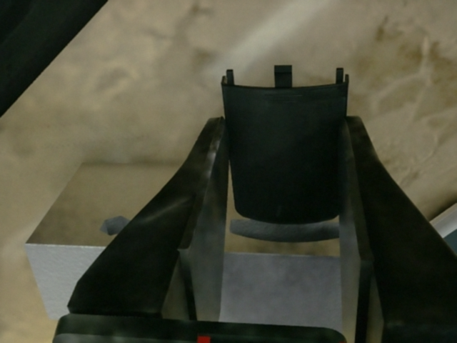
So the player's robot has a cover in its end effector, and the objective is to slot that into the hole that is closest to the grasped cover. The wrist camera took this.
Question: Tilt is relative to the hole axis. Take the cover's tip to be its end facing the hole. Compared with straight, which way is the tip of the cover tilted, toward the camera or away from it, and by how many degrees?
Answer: Away from the camera, 7.2°
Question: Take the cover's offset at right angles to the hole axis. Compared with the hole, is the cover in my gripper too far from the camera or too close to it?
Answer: It's too far from the camera.
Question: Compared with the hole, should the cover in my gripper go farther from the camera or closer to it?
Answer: It should go closer to the camera.
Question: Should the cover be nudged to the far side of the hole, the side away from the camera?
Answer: No
